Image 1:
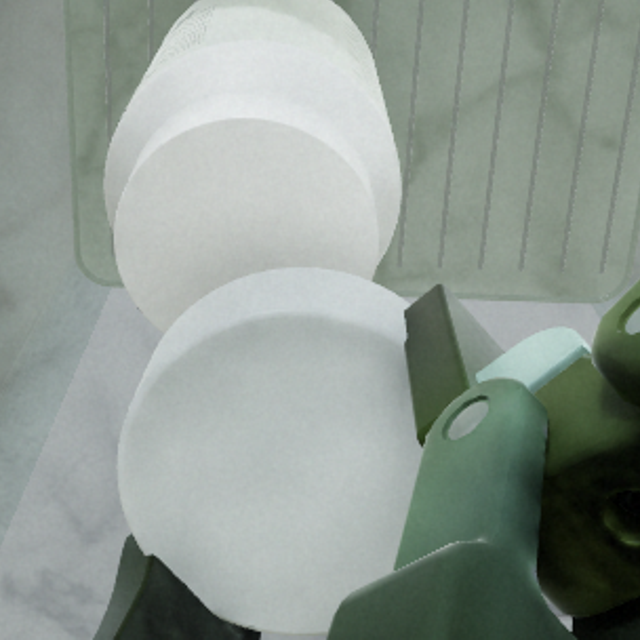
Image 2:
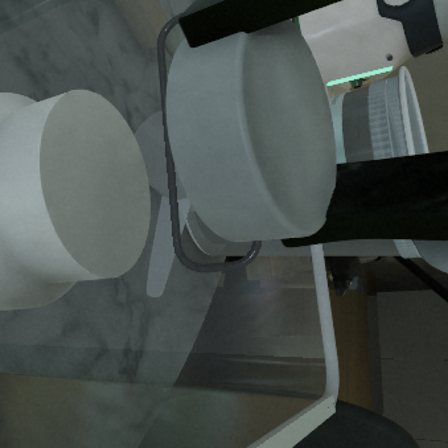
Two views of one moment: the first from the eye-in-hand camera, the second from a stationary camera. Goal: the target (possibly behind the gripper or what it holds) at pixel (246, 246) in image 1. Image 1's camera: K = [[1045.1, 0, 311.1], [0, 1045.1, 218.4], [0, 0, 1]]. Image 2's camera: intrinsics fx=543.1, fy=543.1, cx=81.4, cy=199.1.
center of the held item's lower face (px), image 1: (303, 425)
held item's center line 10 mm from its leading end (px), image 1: (300, 460)
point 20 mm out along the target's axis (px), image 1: (239, 306)
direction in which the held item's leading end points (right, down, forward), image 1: [0.03, -0.27, 0.96]
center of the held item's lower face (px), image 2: (226, 136)
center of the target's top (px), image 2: (102, 182)
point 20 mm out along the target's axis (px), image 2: (188, 164)
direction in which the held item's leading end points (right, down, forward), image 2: [-0.73, 0.13, 0.67]
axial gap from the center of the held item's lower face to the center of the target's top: 21 mm
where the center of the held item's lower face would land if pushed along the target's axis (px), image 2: (141, 155)
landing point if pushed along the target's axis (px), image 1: (303, 349)
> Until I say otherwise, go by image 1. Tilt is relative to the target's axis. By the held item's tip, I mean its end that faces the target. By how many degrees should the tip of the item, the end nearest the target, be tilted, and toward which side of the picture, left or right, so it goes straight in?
2° to the left
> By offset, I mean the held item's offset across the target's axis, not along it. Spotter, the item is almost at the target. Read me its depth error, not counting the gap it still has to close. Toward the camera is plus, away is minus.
-18 mm
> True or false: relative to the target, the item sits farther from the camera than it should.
True
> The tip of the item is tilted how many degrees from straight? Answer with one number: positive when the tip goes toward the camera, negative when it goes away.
-6°
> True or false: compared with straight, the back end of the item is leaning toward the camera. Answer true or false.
true
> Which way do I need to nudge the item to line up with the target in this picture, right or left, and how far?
Left, 10 mm
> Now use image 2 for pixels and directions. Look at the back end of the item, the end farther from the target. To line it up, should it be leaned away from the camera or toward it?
Away
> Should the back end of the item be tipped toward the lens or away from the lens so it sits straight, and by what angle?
Away from the lens, 7°
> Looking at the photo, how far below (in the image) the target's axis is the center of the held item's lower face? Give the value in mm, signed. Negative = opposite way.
-4
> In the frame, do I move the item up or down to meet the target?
down
